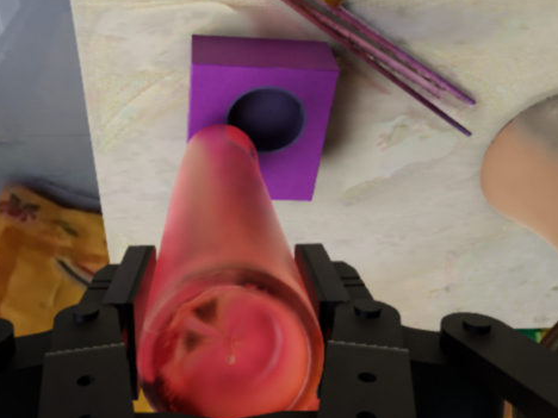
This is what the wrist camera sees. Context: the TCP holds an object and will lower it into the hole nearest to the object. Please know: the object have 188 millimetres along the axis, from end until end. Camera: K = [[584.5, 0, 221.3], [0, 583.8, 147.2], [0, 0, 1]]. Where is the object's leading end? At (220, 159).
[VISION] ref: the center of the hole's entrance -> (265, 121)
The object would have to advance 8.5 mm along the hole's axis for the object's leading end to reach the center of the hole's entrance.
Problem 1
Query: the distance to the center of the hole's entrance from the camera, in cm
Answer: 29.7 cm
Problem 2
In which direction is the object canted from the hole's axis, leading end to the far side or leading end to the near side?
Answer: far side
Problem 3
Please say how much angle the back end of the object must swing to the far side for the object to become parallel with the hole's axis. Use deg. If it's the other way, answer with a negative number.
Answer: 25
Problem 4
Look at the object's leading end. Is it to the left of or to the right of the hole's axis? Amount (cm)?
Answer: 2.50 cm left
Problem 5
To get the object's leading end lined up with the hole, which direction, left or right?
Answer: right
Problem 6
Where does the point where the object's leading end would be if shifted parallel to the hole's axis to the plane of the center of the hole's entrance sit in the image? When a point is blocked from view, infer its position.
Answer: (220, 149)
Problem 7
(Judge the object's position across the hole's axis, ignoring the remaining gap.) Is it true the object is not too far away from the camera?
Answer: No
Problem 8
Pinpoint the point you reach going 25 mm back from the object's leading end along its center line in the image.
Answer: (221, 170)
